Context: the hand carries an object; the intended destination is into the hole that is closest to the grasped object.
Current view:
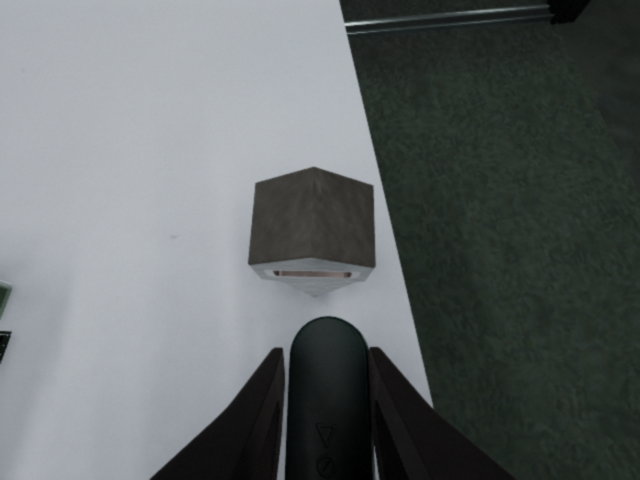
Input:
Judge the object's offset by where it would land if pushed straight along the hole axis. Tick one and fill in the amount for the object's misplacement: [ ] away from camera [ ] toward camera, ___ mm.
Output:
Away from camera, 5.1 mm
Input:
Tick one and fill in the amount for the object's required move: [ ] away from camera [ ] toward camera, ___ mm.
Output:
Toward camera, 5.1 mm
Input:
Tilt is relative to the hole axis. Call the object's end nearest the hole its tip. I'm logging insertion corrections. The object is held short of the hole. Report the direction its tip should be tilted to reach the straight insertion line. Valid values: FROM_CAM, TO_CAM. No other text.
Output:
TO_CAM
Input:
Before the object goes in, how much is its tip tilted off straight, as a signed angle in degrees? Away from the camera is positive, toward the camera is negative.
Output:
+2°
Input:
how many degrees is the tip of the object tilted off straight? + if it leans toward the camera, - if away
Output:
-2°
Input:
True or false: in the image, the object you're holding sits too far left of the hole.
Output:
False
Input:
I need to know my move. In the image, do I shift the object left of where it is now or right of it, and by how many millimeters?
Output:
Left of it, 6.4 mm
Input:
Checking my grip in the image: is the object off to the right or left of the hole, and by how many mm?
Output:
Right, 6.4 mm
